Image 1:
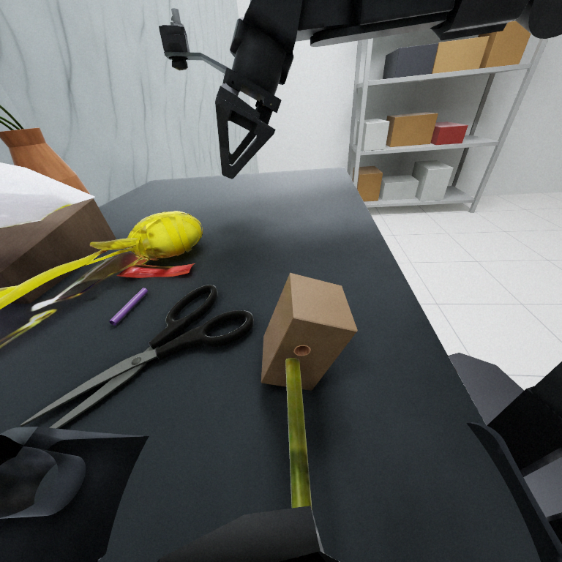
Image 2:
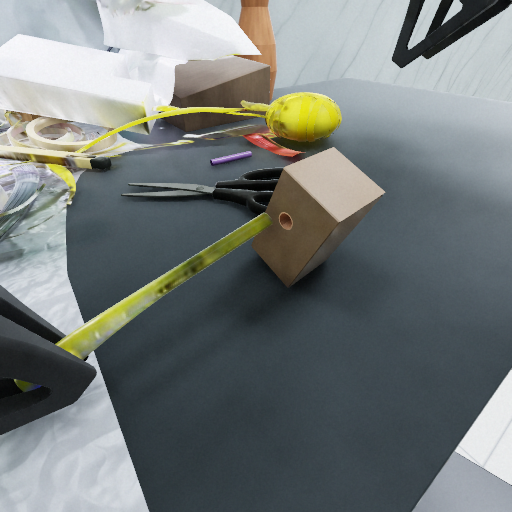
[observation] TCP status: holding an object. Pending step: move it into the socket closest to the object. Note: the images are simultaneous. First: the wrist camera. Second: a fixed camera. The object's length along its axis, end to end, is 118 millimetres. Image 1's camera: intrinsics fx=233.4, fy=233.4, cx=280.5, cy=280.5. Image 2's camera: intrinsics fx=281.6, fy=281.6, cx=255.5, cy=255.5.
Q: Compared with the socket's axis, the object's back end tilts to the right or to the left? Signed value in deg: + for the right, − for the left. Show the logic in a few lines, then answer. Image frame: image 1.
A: Leading end at (292, 358)
50 mm back along its center line: (298, 477)
If it were straight, that would be at (299, 474)
The difference has a component of 1.2 px to the left
At about 2.6 px/mm, that's 1.2 / 2.6 = 0.5 mm
Its back end leans asin(0.5 / 50) = 1° that way, so its leading end points to the right
Answer: -1
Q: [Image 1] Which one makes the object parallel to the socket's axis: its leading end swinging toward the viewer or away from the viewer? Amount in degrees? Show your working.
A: If it were straight, the object would be seen about 56° from end-on
It's seen about 63° from end-on
Its back end leans 63 - 56 = 7° away from the viewer, so its leading end points toward the viewer
Answer: 7 degrees away
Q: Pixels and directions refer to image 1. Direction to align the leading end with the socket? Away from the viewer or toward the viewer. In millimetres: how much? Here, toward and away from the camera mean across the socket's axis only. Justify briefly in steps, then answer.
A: Image 1: leading end at (292, 358), socket at (302, 350)
Image 2: leading end at (268, 217), socket at (285, 221)
Let g be the gap along the axis, d the offset away from image 1's camera, and s the offset to the right in image 1
s ≈ -5.9 mm
In image 1 it looks 3.8 mm out along the axis: 0.81 g + 0.59 d + 0.02 s = 3.8
In image 2 it looks -5.6 mm across the axis (down is positive): 0.71 d + 0.7 s = -5.6
Solving: g = 6.3 mm, d = -2.1 mm
Answer: 2.1 mm away
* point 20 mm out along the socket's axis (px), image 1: (305, 384)
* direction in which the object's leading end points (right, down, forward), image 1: [-0.02, -0.70, 0.71]
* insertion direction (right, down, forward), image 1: [-0.01, -0.60, 0.80]
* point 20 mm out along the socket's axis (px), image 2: (257, 236)
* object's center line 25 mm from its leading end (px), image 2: (231, 242)
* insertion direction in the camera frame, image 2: [0.74, -0.44, 0.51]
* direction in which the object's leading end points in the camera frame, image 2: [0.73, -0.53, 0.42]
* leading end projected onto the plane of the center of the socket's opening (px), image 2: (277, 213)
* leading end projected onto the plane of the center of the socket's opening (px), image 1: (291, 349)
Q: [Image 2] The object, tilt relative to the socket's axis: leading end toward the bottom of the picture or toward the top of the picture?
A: up
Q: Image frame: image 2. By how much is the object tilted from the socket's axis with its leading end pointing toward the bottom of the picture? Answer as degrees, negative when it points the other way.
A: -5
